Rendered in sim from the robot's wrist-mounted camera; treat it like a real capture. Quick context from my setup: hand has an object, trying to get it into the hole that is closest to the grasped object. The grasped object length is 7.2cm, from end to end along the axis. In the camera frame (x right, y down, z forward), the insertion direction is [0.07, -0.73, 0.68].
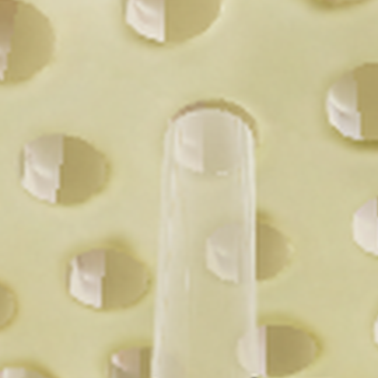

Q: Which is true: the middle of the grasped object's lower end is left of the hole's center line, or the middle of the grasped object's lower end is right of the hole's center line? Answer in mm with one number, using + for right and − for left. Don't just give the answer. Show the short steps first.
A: Leading end at [208, 141], hole at [211, 136]
Gap along the axis ≈ 3.4 mm
Pushed straight in, it lands at [209, 125]
Its miss has a component of 3.1 px left
Scale that way ≈ 7.76 px/mm
Offset = 3.1 / 7.76 = 0.4 mm
Answer: -0.4
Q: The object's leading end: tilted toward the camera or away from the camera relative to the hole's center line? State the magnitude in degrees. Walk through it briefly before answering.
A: Leading end at [208, 141]
30 mm back along its center line: [205, 315]
If it were straight, that would be at [206, 314]
The difference has a component of 1.1 px away from the camera
At about 6.12 px/mm, that's 1.1 / 6.12 = 0.2 mm
Its rear end leans asin(0.2 / 30) = 0° that way
Answer: 0 deg
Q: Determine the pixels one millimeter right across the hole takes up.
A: 7.7
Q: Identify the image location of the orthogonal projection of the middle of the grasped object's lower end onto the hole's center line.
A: [211, 153]
